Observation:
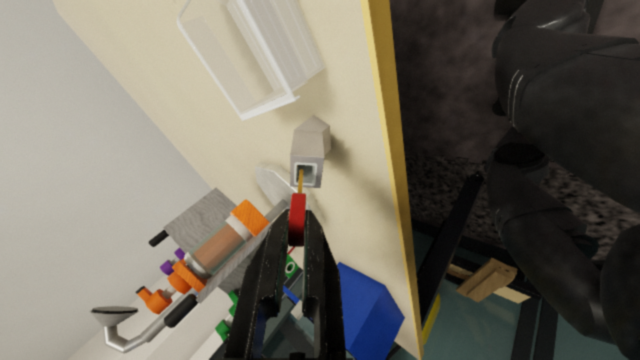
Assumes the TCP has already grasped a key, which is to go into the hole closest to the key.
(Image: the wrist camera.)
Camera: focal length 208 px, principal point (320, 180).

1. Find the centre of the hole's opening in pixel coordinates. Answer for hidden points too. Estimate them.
(305, 174)

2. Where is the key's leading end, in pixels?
(301, 172)

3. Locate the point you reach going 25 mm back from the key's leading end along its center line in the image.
(299, 195)

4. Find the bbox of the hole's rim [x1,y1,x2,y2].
[296, 164, 315, 183]

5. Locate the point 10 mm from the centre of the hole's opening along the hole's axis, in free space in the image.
(304, 182)

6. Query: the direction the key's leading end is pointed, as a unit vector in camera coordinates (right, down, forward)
[-0.01, -0.66, 0.75]

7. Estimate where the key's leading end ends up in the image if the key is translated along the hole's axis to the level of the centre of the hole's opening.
(301, 171)

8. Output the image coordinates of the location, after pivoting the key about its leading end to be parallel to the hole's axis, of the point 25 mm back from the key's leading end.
(300, 194)

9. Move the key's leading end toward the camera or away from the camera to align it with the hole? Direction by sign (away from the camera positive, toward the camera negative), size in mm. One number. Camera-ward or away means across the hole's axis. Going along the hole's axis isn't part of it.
2.4

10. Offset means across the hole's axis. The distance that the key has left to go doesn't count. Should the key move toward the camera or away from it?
away

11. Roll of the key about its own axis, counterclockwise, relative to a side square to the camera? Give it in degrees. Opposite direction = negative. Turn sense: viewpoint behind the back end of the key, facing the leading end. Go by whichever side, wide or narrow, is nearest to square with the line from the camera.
3.1

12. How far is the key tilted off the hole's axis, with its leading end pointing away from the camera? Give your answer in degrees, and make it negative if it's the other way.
-2.5

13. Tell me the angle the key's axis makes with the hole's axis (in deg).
2.5
